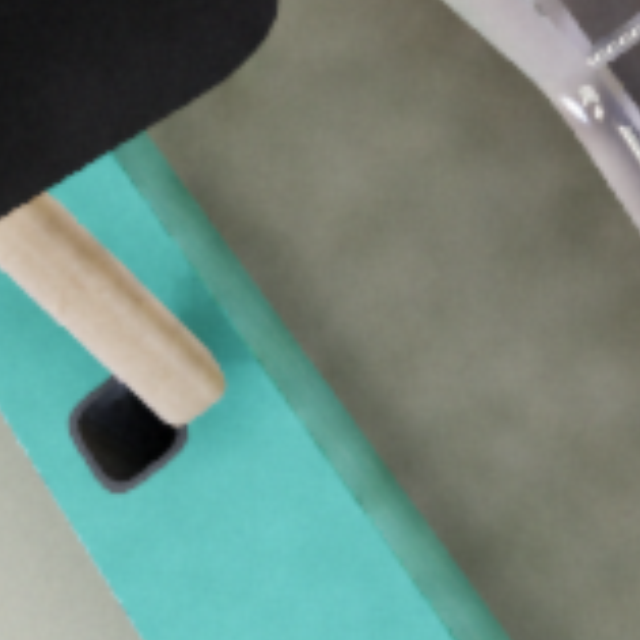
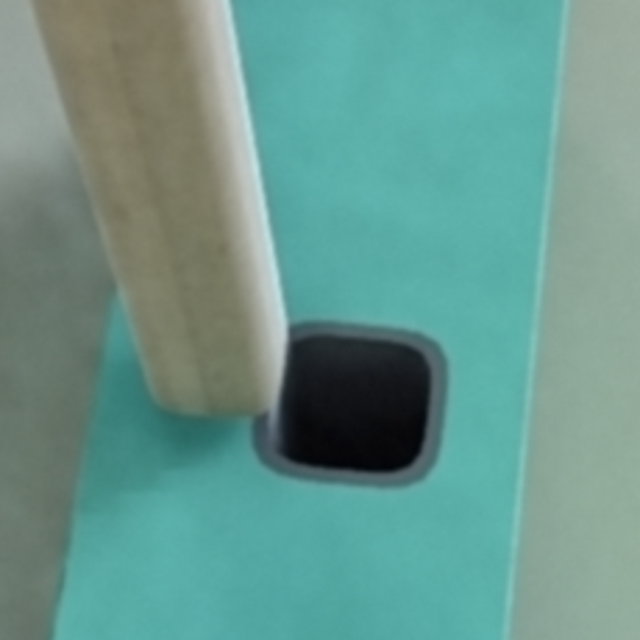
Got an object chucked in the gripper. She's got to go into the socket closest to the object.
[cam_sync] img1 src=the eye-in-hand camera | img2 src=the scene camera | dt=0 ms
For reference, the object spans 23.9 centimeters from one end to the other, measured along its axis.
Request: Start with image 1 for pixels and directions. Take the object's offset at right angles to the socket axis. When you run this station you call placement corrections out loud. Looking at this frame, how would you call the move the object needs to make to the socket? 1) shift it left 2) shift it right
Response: 1
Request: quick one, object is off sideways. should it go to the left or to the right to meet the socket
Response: to the left
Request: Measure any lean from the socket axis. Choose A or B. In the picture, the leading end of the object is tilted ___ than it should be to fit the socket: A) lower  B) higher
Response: A
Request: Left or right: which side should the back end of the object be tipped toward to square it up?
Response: Right
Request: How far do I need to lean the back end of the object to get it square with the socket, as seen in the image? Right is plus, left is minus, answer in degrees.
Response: 3.5°
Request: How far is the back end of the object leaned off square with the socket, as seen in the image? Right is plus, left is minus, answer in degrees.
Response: -3.5°
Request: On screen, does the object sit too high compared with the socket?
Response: Yes
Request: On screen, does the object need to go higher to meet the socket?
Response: No
